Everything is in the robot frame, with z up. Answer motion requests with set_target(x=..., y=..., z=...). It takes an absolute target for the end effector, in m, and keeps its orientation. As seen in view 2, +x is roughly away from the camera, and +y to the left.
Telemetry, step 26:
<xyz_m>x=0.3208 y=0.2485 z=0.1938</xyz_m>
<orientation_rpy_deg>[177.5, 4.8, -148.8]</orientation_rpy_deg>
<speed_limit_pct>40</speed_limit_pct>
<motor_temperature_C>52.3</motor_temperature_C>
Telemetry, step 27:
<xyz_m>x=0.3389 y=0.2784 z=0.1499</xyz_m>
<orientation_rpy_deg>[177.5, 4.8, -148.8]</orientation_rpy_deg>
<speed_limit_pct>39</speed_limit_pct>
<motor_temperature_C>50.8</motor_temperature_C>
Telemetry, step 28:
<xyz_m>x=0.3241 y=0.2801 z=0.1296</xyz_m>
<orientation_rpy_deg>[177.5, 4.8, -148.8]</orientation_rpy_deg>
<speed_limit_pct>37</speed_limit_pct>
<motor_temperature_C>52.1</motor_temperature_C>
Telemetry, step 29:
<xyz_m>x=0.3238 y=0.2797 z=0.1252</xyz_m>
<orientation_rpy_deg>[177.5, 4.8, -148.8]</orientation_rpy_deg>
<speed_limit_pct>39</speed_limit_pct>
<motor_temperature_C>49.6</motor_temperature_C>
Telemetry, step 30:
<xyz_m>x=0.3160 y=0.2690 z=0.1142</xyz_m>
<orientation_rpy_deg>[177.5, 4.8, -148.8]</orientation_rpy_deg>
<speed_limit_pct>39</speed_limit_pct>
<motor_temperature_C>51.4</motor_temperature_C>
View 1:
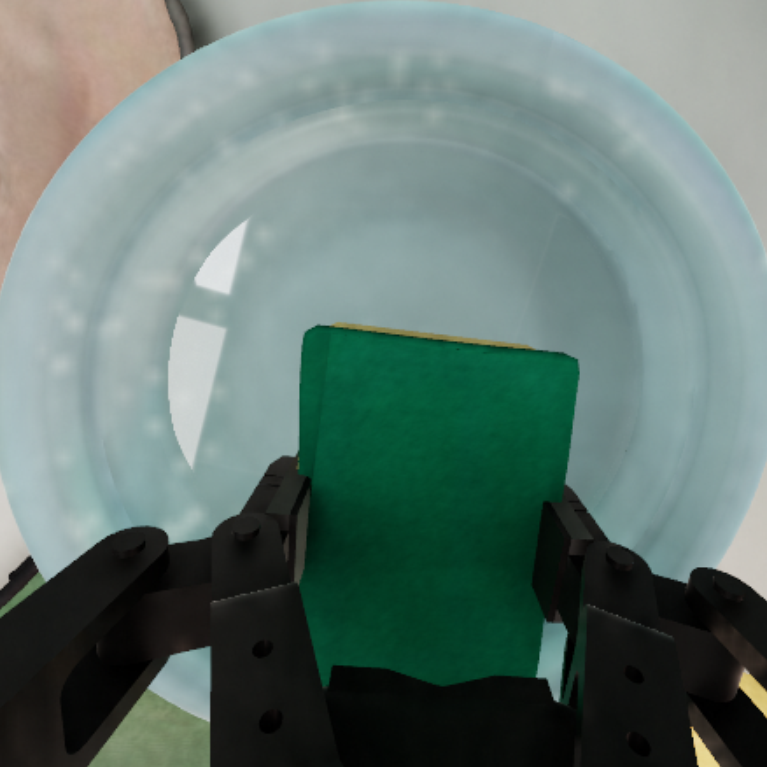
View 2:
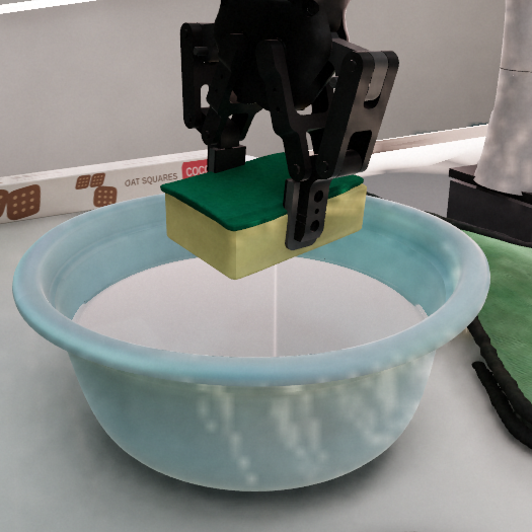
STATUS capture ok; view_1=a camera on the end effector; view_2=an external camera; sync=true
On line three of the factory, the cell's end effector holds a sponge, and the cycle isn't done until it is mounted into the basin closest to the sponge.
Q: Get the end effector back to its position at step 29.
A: set_target(x=0.3238, y=0.2797, z=0.1252)
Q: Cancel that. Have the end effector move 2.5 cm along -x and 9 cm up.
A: set_target(x=0.2910, y=0.2690, z=0.2042)
